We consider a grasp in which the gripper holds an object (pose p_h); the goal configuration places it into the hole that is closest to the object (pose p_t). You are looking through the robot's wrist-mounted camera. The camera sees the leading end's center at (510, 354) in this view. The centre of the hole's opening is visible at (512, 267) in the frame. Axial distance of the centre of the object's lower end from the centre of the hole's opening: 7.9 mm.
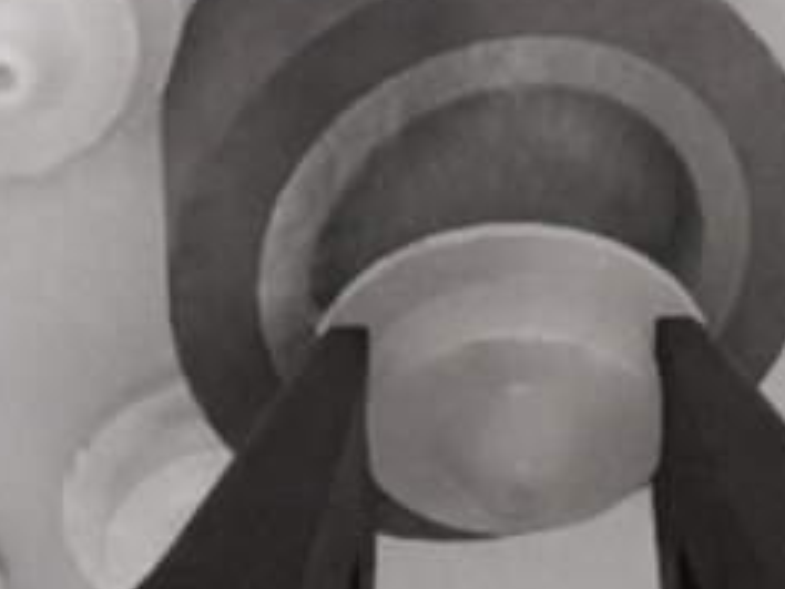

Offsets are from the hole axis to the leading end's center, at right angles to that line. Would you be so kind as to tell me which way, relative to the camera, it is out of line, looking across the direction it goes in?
Away from the camera
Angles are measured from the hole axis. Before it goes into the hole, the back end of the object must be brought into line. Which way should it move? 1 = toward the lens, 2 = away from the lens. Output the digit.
1
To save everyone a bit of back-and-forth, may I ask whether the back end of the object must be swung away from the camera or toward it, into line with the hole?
Toward
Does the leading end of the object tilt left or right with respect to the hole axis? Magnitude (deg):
15° right
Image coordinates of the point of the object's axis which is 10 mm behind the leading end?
(515, 476)
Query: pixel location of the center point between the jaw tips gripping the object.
(512, 386)
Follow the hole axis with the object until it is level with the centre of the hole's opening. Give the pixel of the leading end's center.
(487, 291)
